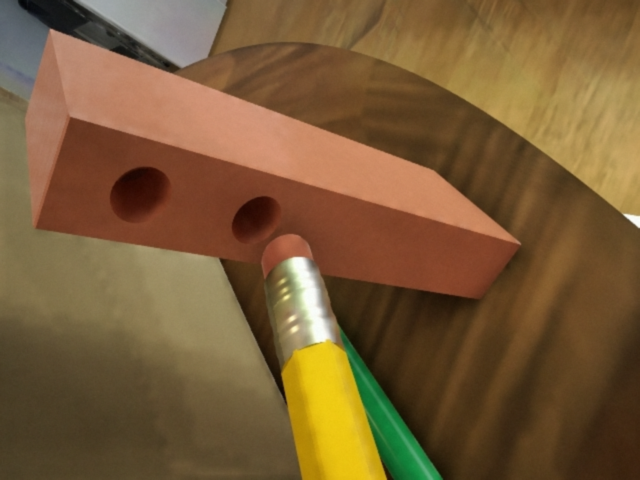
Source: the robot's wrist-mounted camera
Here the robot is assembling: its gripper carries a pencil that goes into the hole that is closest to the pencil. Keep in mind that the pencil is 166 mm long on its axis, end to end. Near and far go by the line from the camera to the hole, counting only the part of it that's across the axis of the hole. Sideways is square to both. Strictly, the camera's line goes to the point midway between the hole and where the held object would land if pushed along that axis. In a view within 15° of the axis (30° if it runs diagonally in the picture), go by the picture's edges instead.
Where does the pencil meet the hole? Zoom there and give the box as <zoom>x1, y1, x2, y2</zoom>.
<zoom>180, 170, 490, 480</zoom>
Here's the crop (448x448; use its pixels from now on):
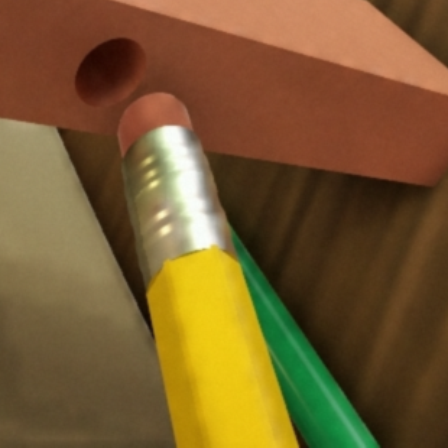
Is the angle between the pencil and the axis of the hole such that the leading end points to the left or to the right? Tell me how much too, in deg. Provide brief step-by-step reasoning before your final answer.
Leading end at (150, 116)
20 mm back along its center line: (198, 298)
If it were straight, that would be at (254, 278)
The difference has a component of 57.2 px to the left
At about 14.01 px/mm, that's 57.2 / 14.01 = 4.1 mm
Its back end leans asin(4.1 / 20) = 12° that way, so its leading end points to the right
Answer: 12° right
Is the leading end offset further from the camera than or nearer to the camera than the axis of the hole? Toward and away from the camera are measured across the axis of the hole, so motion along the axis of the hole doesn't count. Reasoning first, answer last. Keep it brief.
Leading end at (150, 116), hole at (111, 73)
Gap along the axis ≈ 11.1 mm
Pushed straight in, it lands at (109, 52)
Its miss has a component of 18.6 px nearer to the camera
Scale that way ≈ 7.67 px/mm
Offset = 18.6 / 7.67 = 2.4 mm
Answer: nearer
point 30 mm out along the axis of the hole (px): (245, 290)
